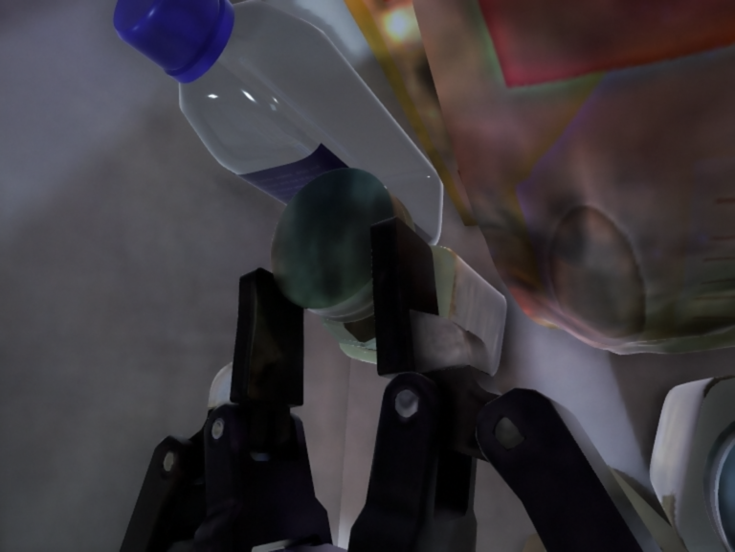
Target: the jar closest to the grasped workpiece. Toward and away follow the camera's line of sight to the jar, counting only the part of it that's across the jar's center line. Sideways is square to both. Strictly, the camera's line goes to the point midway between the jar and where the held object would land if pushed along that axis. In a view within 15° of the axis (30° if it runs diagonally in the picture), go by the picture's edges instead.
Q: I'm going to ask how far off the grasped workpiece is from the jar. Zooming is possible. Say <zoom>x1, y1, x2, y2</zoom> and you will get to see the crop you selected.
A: <zoom>250, 130, 510, 390</zoom>
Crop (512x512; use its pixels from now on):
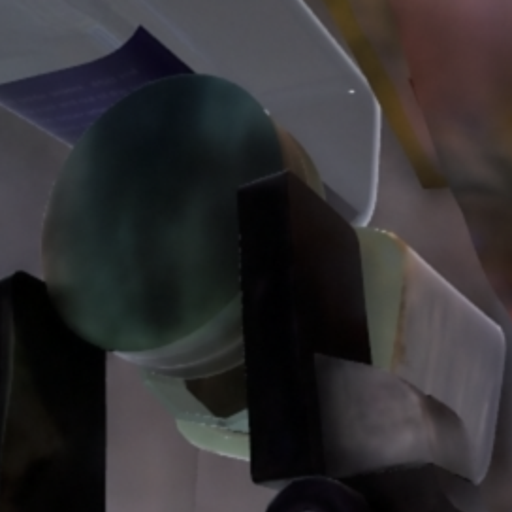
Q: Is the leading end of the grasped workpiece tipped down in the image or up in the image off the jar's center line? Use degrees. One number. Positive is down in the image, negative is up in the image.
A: 3
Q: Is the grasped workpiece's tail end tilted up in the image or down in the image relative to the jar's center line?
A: up
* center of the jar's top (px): [220, 313]
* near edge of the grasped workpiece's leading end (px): [312, 292]
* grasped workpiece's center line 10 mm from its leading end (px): [169, 220]
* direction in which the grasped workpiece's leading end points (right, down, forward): [0.49, 0.30, 0.82]
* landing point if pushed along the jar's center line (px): [235, 260]
